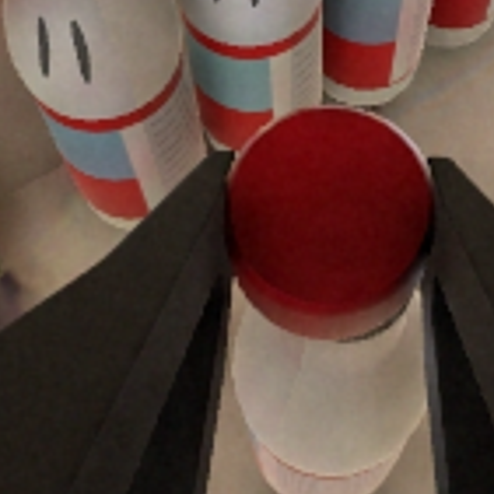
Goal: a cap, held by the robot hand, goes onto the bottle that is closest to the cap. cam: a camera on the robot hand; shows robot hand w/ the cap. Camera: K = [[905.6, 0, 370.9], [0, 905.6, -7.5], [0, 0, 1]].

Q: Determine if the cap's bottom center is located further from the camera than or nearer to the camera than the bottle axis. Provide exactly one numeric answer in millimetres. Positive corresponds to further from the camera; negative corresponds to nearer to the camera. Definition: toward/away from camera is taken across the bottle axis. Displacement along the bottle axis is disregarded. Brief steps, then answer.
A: Bottom at [329, 234], bottle at [346, 269]
Gap along the axis ≈ 24.9 mm
Pushed straight on, it lands at [324, 293]
Its miss has a component of 26.6 px nearer to the camera
Scale that way ≈ 6.73 px/mm
Offset = 26.6 / 6.73 = 4.0 mm
Answer: -4.0
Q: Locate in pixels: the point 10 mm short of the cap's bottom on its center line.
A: [330, 212]
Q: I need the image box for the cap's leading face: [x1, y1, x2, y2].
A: [228, 139, 428, 340]
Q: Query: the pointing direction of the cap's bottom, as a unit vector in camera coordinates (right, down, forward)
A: [-0.05, 0.49, 0.87]
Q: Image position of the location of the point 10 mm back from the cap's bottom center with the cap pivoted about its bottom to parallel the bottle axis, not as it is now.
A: [331, 204]
